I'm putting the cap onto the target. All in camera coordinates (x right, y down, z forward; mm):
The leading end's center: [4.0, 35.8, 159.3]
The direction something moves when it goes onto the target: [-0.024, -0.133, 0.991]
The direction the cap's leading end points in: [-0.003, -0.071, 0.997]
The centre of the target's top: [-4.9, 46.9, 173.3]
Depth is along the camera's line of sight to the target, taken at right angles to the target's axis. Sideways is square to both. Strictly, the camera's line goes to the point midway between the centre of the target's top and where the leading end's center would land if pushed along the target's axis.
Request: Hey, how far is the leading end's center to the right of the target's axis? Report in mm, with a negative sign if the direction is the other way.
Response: +9.3

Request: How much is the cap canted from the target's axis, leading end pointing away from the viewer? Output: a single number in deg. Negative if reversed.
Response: +4

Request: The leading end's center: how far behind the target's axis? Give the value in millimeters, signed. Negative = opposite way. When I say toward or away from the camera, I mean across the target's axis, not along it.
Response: -12.3

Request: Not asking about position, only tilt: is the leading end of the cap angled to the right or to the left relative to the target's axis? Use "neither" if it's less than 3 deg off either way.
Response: neither
